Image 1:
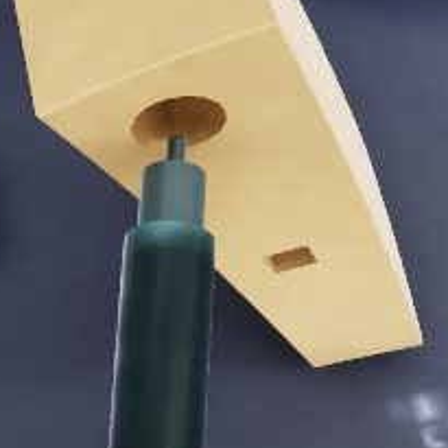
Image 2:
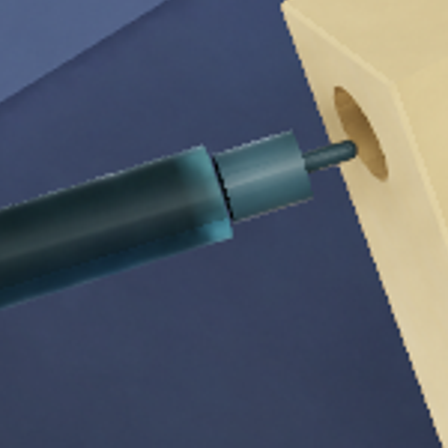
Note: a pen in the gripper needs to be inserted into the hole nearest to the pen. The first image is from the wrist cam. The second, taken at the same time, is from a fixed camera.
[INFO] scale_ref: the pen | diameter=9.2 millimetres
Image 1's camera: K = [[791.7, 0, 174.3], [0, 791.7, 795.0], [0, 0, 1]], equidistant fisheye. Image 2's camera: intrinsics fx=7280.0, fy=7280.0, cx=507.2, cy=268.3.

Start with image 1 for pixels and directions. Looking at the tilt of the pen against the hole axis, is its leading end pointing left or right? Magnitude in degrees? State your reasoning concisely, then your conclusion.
Leading end at (177, 136)
30 mm back along its center line: (160, 380)
If it were straight, that would be at (234, 375)
The difference has a component of 73.2 px left
At about 10.26 px/mm, that's 73.2 / 10.26 = 7.1 mm
Its back end leans asin(7.1 / 30) = 14° that way, so its leading end points right
=> right, 14 degrees

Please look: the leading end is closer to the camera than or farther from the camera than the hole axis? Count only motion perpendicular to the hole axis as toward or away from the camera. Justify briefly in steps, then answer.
Image 1: leading end at (177, 136), hole at (179, 123)
Image 2: leading end at (357, 146), hole at (360, 133)
Let g be the gap along the axis, d the offset away from image 1's camera, and s the offset to the right in image 1
s ≈ -0.6 mm
In image 1 it looks 1.4 mm out along the axis: 0.81 g + 0.59 d = 1.4
In image 2 it looks 1.0 mm across the axis (down is positive): 0.72 d + 0.69 s = 1.0
Solving: g = 0.3 mm, d = 2.0 mm
=> farther

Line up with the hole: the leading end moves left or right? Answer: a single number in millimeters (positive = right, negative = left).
0.6
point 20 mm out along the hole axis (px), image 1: (217, 275)
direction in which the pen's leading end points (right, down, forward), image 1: [0.05, -0.97, -0.22]
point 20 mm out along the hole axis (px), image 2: (177, 229)
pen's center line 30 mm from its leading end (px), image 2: (54, 242)
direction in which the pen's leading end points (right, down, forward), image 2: [0.95, -0.30, 0.10]
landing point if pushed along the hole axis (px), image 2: (361, 144)
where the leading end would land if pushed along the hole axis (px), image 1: (176, 133)
